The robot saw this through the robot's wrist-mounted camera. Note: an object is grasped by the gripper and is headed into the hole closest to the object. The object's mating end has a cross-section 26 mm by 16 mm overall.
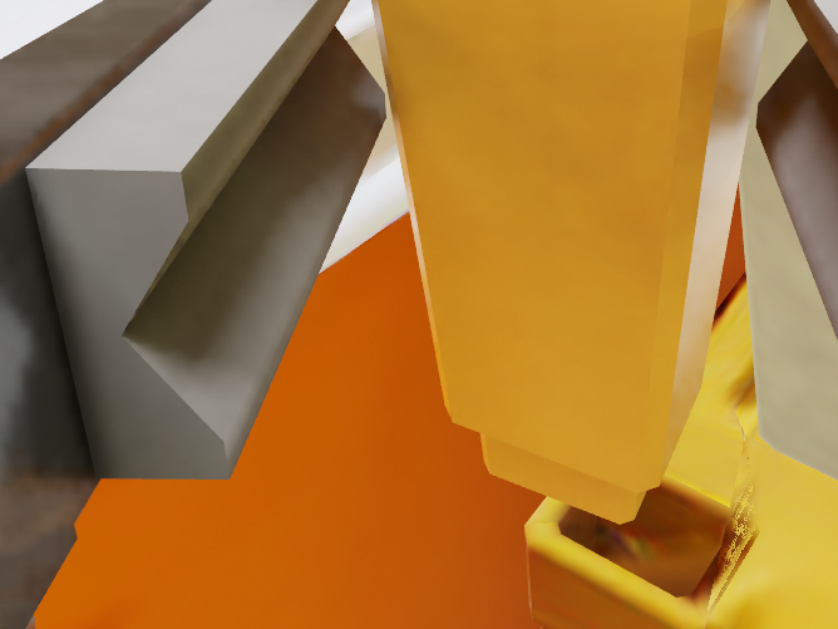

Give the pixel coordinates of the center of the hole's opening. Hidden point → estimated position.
(642, 529)
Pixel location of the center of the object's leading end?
(574, 456)
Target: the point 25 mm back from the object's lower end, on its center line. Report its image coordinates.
(574, 376)
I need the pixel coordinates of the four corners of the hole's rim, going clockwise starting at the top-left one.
(602, 460), (733, 528), (686, 604), (550, 529)
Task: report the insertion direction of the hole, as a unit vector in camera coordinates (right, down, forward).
[-0.04, 0.69, 0.72]
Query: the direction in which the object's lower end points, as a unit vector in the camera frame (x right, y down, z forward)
[-0.05, 0.58, 0.81]
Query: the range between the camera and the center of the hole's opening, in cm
20.5 cm
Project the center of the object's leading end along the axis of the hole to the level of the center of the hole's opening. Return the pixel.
(574, 529)
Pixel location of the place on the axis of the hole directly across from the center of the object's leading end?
(648, 456)
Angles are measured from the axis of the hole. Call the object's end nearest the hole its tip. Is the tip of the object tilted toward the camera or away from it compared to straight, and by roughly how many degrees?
Away from the camera, 8°
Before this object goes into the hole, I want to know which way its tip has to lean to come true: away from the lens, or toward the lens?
Toward the lens
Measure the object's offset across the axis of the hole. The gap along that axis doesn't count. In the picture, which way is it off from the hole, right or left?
left
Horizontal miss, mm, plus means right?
-12 mm
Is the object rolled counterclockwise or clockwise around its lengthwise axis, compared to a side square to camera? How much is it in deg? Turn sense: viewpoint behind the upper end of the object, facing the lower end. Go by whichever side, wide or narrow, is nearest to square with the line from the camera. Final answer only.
23 degrees clockwise
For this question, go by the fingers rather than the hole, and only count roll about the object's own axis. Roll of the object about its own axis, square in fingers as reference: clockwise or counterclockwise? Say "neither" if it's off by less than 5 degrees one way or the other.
Clockwise
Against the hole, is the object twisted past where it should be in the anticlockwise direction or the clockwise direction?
anticlockwise
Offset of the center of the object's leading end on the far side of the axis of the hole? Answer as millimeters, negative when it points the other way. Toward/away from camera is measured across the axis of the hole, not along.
-1
